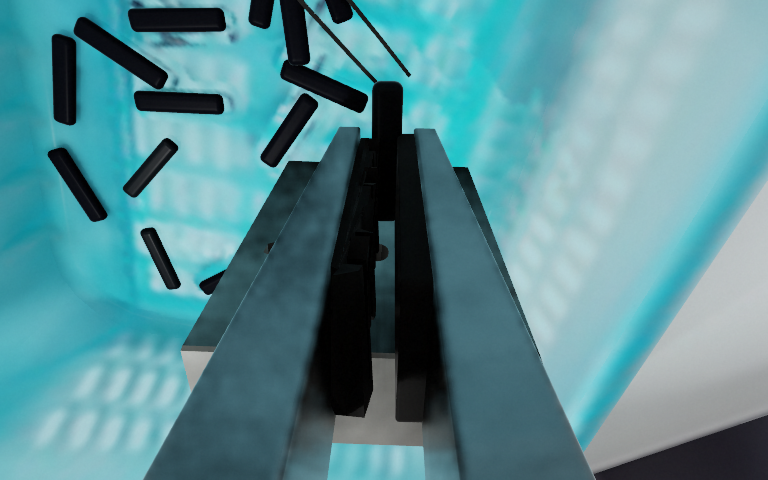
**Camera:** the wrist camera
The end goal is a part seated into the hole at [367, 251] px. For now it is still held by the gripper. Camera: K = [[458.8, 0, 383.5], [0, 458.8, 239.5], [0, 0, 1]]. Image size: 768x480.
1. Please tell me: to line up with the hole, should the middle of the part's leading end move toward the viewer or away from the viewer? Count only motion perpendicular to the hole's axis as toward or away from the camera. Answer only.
Away
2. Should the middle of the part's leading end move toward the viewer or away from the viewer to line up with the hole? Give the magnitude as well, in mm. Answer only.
Away, 7 mm
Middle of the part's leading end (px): (385, 219)
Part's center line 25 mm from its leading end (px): (387, 88)
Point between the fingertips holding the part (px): (385, 181)
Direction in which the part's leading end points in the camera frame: [-0.02, 0.86, 0.50]
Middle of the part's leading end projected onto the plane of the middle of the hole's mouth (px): (383, 270)
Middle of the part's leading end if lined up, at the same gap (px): (368, 203)
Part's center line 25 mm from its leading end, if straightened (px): (389, 88)
